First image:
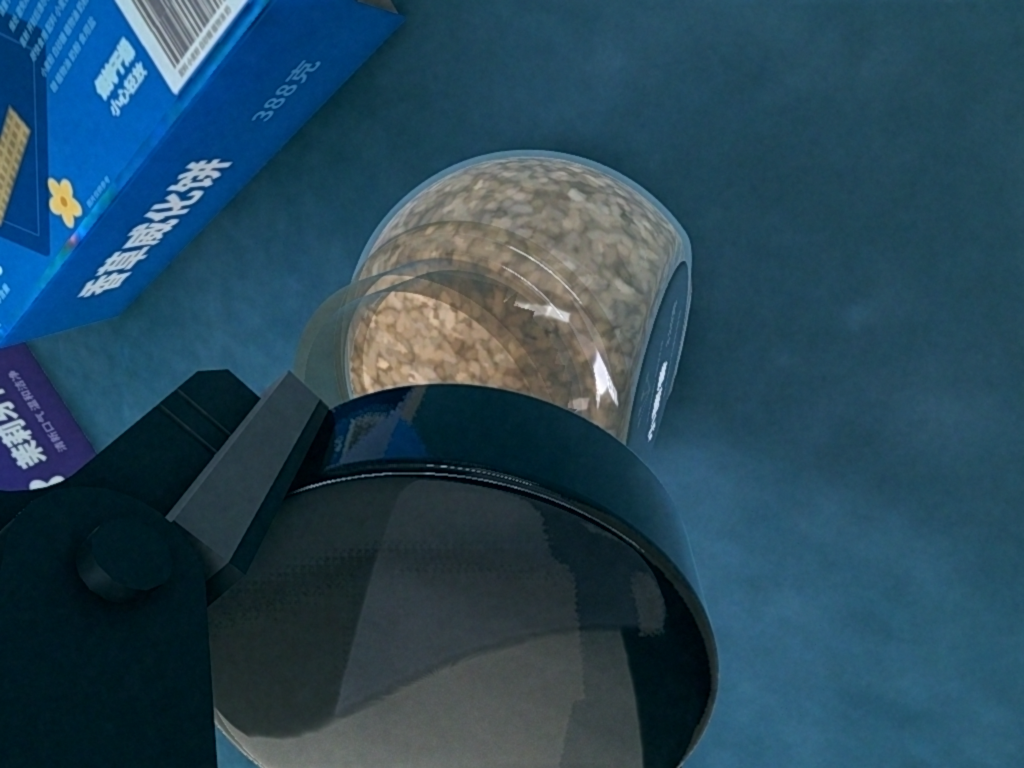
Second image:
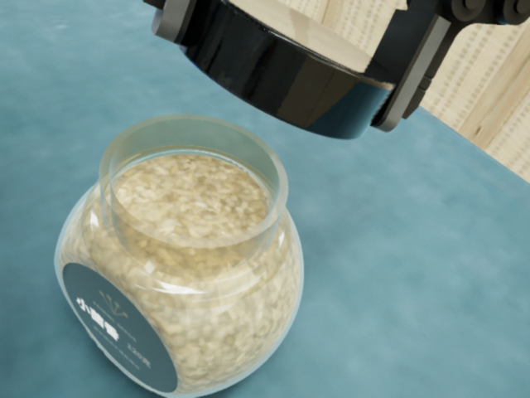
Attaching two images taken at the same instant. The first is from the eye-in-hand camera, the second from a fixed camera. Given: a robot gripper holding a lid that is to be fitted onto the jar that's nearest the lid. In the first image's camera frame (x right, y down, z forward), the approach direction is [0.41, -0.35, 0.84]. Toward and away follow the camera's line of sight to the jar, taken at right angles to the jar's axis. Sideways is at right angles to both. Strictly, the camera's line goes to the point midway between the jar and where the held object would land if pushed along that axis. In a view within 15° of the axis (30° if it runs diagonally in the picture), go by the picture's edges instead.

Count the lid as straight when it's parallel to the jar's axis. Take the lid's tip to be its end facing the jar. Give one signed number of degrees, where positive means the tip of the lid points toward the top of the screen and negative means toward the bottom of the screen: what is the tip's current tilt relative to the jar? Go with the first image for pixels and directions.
19
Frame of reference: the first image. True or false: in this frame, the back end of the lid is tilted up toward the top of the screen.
False
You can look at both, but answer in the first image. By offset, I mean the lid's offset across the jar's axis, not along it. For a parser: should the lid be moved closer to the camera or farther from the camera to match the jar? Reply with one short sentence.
It should be moved farther from the camera.
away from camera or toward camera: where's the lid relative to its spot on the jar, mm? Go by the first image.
toward camera, 11.0 mm
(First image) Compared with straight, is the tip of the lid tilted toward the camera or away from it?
The tip is tilted 9° away from the camera.
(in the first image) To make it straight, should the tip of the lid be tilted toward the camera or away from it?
The tip should be tilted 9° toward the camera.
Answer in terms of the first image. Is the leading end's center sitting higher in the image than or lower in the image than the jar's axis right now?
Lower
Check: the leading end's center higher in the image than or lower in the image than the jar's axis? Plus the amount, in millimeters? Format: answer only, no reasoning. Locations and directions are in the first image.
Lower, 23.8 mm
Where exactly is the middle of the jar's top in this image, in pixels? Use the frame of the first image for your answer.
(415, 429)
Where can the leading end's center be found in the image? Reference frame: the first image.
(463, 578)
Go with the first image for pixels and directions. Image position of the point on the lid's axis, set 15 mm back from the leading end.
(448, 664)
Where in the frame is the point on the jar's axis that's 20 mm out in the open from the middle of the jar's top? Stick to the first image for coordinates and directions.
(352, 477)
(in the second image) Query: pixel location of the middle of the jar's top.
(198, 172)
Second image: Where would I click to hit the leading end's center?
(273, 81)
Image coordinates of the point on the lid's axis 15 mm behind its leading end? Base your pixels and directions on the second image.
(295, 37)
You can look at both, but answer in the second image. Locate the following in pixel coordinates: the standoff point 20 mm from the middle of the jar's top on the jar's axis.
(204, 124)
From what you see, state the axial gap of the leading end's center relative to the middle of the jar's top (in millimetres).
27.4 mm
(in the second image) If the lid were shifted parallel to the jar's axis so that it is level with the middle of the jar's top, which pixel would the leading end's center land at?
(256, 146)
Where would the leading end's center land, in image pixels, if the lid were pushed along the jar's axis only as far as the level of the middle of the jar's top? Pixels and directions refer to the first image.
(533, 488)
